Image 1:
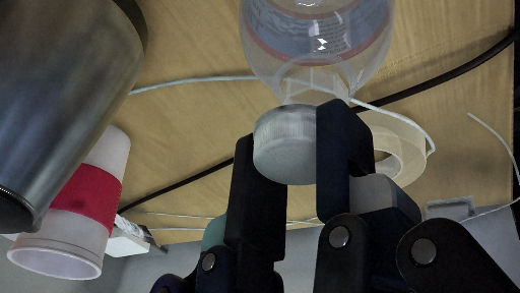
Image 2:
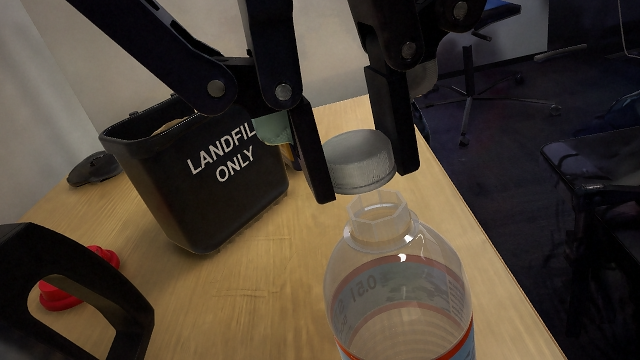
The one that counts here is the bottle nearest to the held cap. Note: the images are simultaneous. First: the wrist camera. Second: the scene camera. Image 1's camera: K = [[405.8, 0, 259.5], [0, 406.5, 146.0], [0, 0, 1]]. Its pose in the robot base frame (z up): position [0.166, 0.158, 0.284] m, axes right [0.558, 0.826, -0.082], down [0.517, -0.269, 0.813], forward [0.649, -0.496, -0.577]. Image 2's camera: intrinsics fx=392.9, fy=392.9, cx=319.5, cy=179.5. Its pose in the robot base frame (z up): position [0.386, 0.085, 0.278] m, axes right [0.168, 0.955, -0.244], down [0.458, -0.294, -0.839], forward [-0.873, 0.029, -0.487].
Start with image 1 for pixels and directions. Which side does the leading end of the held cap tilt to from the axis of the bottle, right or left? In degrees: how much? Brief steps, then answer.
Leading end at (298, 132)
10 mm back along its center line: (297, 158)
If it were straight, that would be at (297, 158)
The difference has a component of 0.4 px right
At about 3.24 px/mm, that's 0.4 / 3.24 = 0.1 mm
Its back end leans asin(0.1 / 10) = 1° that way, so its leading end points left
So: 1° left

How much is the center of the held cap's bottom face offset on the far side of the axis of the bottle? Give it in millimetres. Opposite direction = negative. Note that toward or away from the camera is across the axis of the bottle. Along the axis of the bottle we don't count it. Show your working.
Image 1: leading end at (298, 132), bottle at (313, 109)
Image 2: leading end at (358, 173), bottle at (375, 204)
Let g be the gap along the axis, d the offset away from image 1's camera, and s the offset to the right in image 1
s ≈ -5.1 mm
In image 1 it looks 7.3 mm out along the axis: 0.76 g + 0.65 d + 0.02 s = 7.3
In image 2 it looks 12.9 mm out along the axis: 0.82 g - 0.54 d - 0.19 s = 12.9
Solving: g = 12.5 mm, d = -3.2 mm
So: -3.2
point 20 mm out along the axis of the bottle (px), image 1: (313, 157)
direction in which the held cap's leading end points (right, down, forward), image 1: [0.07, -0.82, 0.56]
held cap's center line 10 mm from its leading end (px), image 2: (353, 150)
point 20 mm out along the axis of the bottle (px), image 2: (366, 159)
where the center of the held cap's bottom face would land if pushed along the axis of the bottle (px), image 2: (365, 199)
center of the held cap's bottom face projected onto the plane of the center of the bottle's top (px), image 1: (299, 103)
